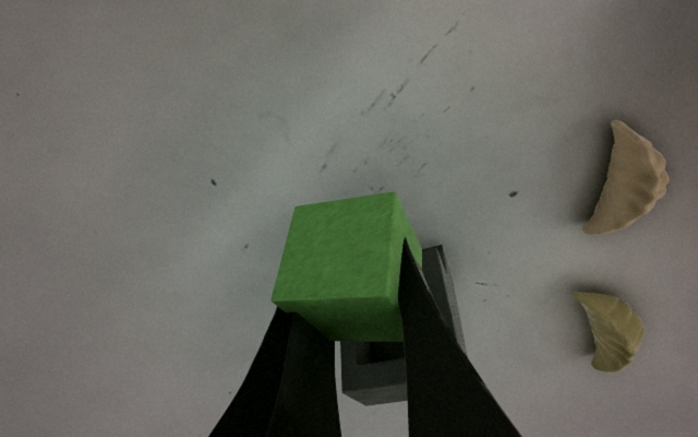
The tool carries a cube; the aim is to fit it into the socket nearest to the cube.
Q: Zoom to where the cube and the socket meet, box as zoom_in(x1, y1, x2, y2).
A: zoom_in(270, 170, 500, 400)
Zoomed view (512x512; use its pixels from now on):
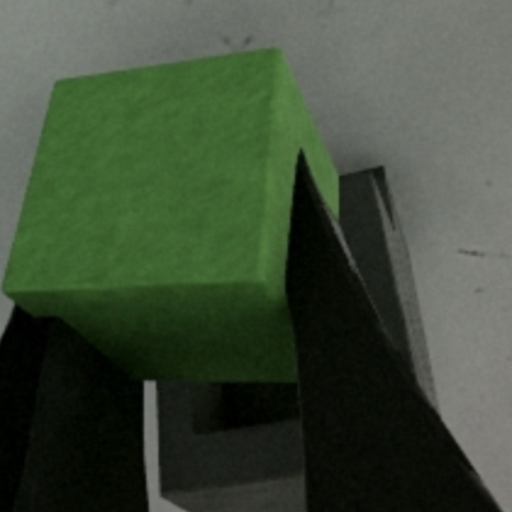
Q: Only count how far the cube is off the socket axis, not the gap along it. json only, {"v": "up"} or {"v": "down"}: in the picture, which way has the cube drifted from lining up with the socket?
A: {"v": "down"}
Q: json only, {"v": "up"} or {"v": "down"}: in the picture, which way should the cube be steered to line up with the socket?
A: {"v": "up"}
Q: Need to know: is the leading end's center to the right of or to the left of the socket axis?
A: Right
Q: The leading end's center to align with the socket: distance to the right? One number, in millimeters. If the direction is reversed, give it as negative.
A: -3
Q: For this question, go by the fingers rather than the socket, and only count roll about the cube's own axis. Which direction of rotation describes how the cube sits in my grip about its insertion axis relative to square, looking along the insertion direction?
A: Clockwise
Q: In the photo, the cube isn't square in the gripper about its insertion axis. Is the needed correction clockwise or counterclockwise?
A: Counterclockwise
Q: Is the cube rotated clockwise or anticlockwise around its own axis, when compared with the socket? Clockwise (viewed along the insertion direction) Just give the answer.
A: Clockwise
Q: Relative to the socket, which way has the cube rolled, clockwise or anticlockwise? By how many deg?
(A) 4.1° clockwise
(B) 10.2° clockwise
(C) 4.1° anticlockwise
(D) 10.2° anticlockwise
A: B
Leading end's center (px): (230, 277)
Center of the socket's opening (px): (272, 331)
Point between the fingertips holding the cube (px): (191, 176)
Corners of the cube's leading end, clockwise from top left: (146, 193), (340, 176), (337, 383), (115, 382)
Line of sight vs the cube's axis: 31.2°
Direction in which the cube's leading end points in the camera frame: [0.37, 0.57, 0.74]
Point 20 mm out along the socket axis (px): (240, 290)
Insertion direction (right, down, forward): [0.37, 0.55, 0.75]
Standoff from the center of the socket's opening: 36 mm
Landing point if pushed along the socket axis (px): (291, 354)
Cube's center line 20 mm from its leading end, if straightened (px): (184, 219)
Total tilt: 1.1°
